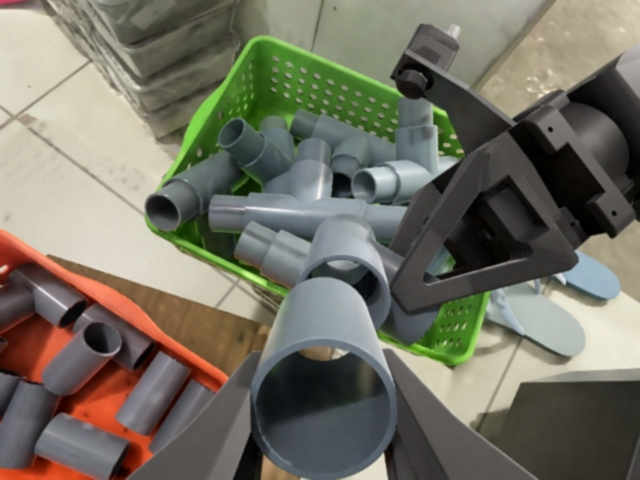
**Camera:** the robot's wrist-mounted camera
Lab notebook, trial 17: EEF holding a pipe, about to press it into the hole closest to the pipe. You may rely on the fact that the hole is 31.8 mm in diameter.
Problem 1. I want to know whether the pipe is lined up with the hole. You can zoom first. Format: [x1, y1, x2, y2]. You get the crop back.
[130, 130, 480, 480]
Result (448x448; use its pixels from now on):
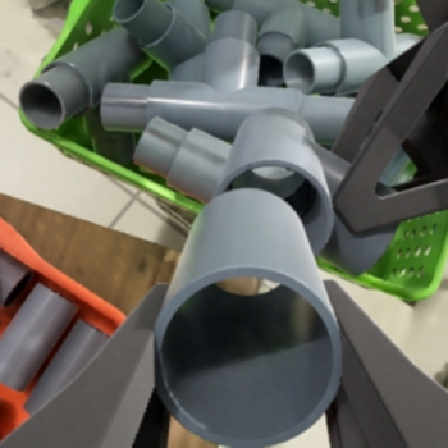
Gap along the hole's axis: 2.49 cm
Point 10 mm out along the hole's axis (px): (270, 230)
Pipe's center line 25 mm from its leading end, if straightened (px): (240, 294)
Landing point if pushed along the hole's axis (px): (252, 211)
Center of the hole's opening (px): (271, 218)
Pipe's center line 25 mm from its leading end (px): (247, 282)
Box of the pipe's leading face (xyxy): [188, 188, 306, 301]

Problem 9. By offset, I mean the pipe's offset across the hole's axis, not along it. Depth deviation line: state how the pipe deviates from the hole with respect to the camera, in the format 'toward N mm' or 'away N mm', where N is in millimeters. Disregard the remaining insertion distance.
toward 1.4 mm

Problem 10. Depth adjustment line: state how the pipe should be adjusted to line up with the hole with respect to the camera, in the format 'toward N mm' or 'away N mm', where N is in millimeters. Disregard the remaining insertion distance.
away 1.4 mm
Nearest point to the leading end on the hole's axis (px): (269, 252)
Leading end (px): (247, 245)

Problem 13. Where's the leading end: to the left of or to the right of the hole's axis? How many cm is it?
0.59 cm left

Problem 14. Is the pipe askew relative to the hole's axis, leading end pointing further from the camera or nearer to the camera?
Further

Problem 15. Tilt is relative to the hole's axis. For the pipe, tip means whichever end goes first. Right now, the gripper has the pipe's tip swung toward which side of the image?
Left

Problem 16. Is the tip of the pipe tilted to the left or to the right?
The tip is tilted to the left.
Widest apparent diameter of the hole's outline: 107 px
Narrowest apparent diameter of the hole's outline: 100 px
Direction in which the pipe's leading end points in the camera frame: [0.01, -0.12, 0.99]
